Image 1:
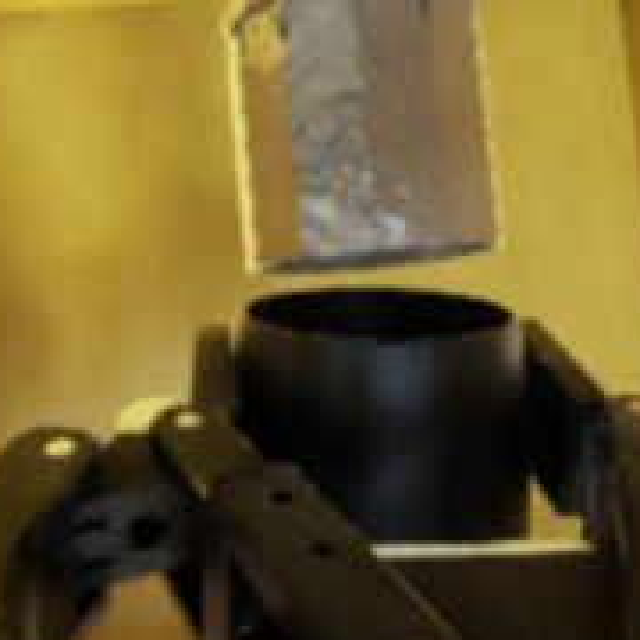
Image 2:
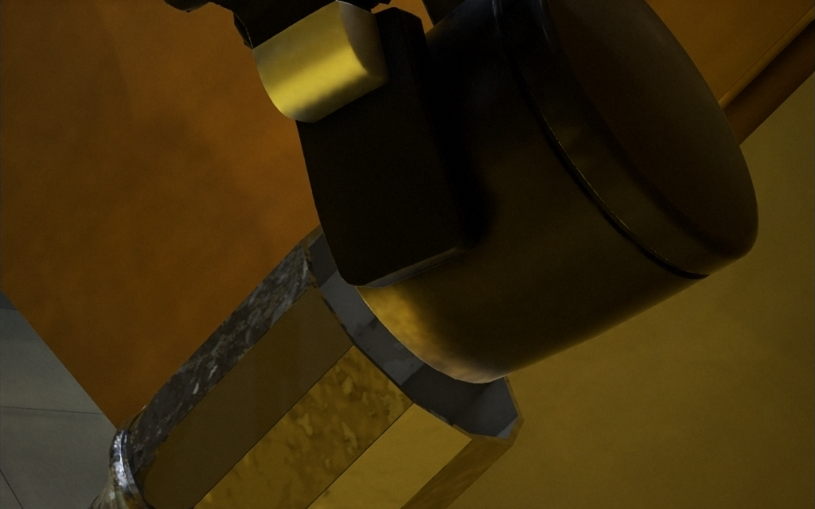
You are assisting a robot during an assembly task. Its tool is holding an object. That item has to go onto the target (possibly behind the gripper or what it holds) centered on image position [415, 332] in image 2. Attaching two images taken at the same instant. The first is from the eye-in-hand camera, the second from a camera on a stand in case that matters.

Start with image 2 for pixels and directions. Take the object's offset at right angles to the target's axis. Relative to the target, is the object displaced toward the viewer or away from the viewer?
Away from the viewer
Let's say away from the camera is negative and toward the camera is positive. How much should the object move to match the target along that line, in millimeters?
+1.4 mm
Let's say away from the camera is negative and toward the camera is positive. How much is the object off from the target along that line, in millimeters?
-1.4 mm
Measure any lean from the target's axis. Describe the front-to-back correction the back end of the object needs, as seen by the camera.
Leaning away from the camera
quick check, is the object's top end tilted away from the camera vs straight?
no
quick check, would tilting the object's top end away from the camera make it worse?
no
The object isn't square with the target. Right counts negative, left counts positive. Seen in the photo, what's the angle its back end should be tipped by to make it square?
12°
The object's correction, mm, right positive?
9.8 mm
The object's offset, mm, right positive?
-9.8 mm
